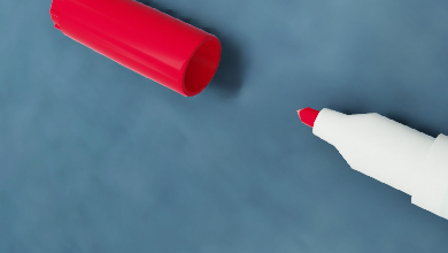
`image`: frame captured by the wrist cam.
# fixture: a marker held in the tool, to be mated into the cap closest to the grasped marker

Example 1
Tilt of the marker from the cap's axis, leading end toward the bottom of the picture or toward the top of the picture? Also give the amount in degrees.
1° down
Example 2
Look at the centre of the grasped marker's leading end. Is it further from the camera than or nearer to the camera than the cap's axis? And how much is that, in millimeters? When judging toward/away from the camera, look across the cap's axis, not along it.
2.0 mm further
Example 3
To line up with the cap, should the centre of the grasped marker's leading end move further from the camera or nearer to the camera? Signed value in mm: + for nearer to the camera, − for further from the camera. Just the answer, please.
2.0
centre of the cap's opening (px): (202, 66)
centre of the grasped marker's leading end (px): (296, 110)
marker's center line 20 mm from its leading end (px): (370, 143)
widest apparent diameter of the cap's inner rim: 57 px
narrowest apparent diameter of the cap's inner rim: 26 px
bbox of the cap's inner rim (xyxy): [184, 40, 218, 92]
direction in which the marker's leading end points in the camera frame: [-0.87, -0.35, 0.34]
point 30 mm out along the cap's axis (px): (303, 114)
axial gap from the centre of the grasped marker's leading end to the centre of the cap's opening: 27.3 mm
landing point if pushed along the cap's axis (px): (205, 67)
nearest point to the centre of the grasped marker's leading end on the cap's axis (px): (294, 110)
